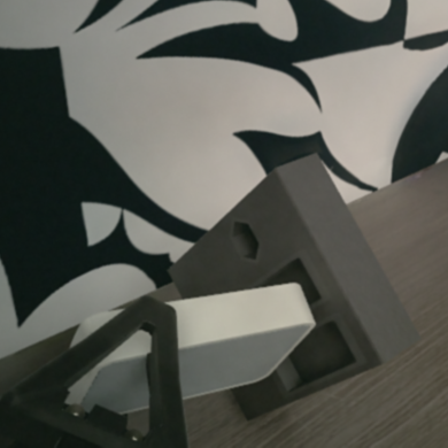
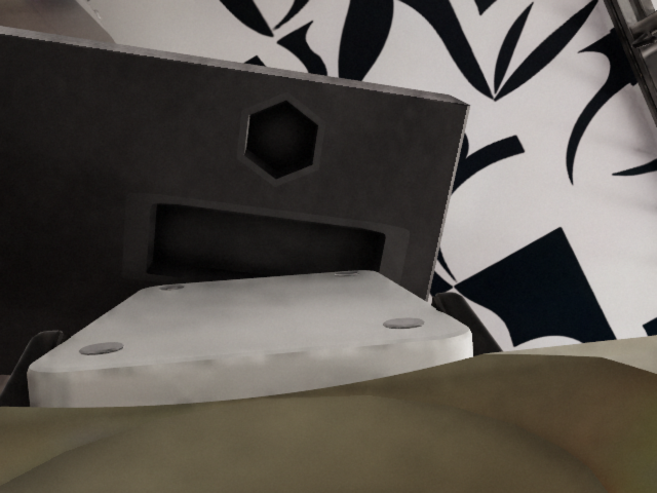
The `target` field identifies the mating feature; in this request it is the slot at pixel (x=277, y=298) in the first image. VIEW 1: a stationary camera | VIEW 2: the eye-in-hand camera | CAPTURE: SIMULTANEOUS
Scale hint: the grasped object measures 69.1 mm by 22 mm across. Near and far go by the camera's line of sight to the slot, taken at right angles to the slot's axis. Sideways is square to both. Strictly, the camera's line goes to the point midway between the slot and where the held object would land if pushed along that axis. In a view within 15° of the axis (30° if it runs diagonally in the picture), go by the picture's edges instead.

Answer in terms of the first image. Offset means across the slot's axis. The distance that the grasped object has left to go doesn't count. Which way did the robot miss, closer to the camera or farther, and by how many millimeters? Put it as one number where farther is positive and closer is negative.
-2 mm
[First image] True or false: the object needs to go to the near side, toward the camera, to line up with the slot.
False
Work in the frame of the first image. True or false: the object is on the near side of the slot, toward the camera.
True
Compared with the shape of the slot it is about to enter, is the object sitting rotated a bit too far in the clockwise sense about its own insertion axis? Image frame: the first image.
No
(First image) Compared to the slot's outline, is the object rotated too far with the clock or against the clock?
against
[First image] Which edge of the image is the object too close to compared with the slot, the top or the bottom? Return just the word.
bottom
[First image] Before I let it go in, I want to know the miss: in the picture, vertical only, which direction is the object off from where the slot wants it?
Down
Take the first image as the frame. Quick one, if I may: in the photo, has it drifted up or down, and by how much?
Down, 17 mm
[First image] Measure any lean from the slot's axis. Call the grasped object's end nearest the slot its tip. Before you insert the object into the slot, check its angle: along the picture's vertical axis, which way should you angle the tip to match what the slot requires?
Up
